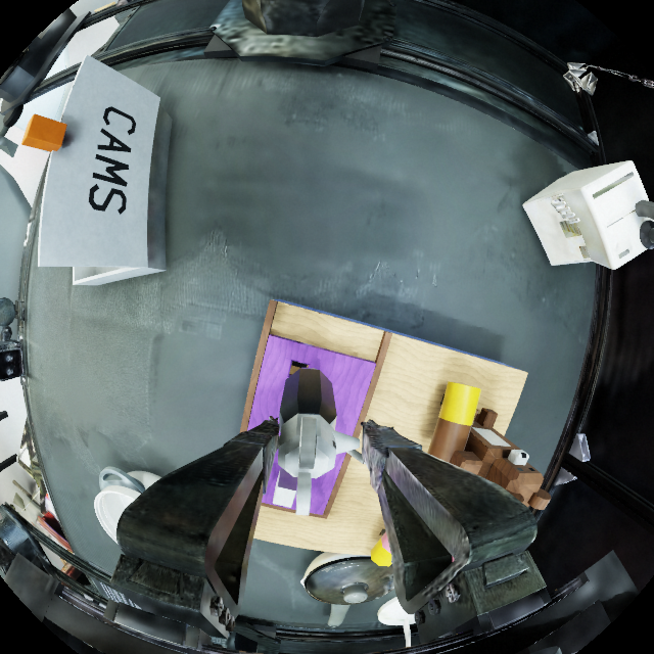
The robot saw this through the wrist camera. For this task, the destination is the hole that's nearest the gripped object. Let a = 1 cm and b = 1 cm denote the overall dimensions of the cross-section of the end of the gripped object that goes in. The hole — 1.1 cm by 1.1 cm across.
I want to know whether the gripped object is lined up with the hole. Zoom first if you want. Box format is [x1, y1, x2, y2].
[250, 320, 360, 430]
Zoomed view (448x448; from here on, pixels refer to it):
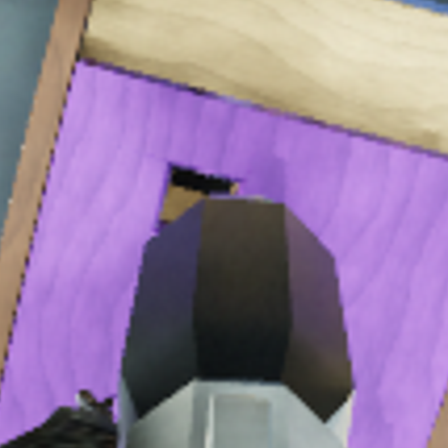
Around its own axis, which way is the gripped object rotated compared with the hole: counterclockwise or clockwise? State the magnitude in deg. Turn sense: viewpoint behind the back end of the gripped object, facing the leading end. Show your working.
Across its leading end, its midline runs from (213, 213) to (265, 217)
Matched to the hole, that would run from (214, 209) to (264, 221)
So it's rolled about 11° counterclockwise
Final answer: Counterclockwise, 11 degrees
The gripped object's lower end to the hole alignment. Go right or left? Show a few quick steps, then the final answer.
Leading end at (239, 215), hole at (197, 207)
Gap along the axis ≈ 3.5 mm
Pushed straight in, it lands at (239, 209)
Its miss has a component of 42.7 px right
Scale that way ≈ 6.25 px/mm
Offset = 42.7 / 6.25 = 6.8 mm
Final answer: Left
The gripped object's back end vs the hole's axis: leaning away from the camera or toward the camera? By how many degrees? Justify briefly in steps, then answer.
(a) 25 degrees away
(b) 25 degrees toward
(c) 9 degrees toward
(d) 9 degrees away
If it were straight, the gripped object would be seen about 15° from end-on
It's seen about 24° from end-on
Its back end leans 24 - 15 = 9° away from the camera, so its leading end points toward the camera
Final answer: d
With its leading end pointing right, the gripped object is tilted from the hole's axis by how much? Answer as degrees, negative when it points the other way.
-1
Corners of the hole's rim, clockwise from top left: (170, 164), (241, 183), (223, 249), (152, 231)
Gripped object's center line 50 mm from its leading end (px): (234, 381)
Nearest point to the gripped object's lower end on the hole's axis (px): (195, 213)
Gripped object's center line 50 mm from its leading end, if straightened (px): (232, 327)
